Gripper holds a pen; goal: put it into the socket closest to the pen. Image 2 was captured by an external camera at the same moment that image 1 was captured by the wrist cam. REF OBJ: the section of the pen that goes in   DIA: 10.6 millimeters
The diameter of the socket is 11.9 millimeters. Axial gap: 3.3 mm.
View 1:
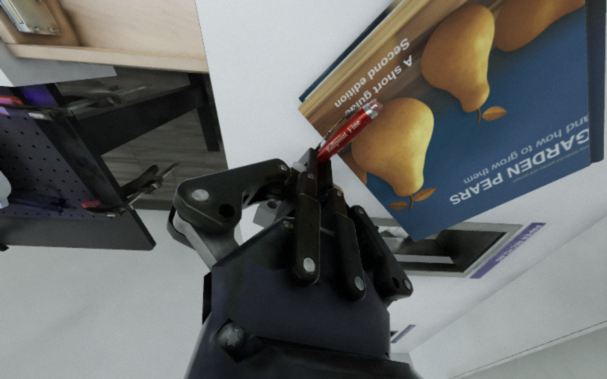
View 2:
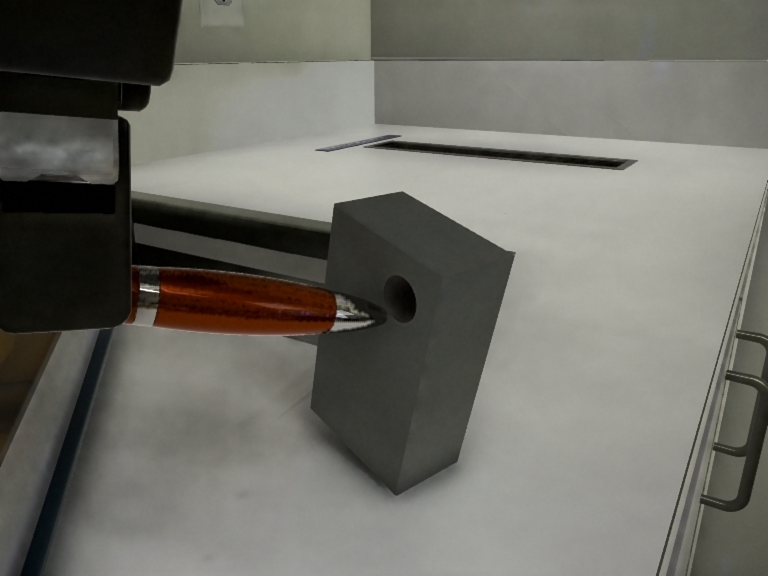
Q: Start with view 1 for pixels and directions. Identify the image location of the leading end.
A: (275, 200)

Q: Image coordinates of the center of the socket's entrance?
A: (272, 204)

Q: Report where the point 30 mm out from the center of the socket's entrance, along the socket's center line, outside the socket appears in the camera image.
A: (280, 183)

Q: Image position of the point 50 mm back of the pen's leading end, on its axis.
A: (300, 176)

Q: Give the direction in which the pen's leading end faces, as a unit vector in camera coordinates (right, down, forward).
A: [-0.57, 0.48, 0.67]

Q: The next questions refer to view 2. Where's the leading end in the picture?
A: (384, 316)

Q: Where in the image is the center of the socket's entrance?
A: (399, 299)

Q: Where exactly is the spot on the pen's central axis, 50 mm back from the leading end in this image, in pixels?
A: (170, 298)

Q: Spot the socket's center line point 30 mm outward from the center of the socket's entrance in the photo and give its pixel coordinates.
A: (293, 332)

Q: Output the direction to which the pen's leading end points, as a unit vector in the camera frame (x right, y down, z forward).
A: [0.87, 0.09, 0.49]

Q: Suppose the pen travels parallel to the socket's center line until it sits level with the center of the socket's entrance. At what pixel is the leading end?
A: (394, 313)

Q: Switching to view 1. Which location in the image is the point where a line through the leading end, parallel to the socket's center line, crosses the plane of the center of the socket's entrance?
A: (274, 202)

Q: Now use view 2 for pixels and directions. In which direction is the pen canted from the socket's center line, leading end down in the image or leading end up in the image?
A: Down

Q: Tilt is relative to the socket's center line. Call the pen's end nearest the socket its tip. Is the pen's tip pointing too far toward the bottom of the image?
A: Yes

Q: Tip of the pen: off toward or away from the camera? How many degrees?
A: Toward, 5°

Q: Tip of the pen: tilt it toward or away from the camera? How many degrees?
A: Away, 5°

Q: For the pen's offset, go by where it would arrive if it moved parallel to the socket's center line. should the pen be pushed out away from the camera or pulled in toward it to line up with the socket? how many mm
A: pulled in toward the camera, 3.5 mm

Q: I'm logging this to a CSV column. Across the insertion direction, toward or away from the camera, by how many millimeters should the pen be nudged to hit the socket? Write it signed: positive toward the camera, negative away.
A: 3.5

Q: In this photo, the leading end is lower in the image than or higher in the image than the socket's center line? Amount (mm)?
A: Lower, 2.8 mm

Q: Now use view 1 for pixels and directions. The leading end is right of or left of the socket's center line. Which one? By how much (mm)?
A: Right, 1.2 mm

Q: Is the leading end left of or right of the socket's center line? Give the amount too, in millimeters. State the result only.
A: Right, 1.2 mm
